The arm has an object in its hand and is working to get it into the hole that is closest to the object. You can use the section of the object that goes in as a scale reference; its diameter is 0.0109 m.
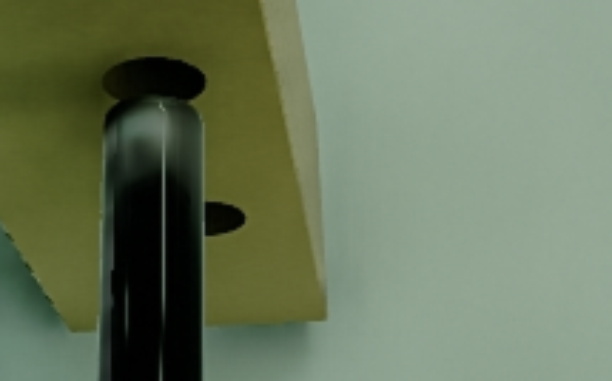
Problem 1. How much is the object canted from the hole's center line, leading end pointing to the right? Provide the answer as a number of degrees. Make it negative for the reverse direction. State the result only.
1

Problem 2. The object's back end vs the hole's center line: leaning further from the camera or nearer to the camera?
Further

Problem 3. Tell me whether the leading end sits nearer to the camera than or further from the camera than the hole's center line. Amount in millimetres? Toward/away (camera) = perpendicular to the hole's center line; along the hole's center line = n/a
Nearer, 2 mm

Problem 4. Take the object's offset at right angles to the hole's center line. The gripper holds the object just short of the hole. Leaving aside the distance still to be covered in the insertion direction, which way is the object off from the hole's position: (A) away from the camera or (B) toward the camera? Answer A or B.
B
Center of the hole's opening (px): (153, 82)
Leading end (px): (153, 108)
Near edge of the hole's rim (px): (154, 57)
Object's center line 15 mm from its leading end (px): (152, 239)
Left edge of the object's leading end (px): (105, 107)
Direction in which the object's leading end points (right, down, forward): [0.03, -0.90, 0.43]
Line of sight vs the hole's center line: 62°
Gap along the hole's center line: 4 mm
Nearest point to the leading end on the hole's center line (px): (153, 115)
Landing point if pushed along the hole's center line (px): (153, 75)
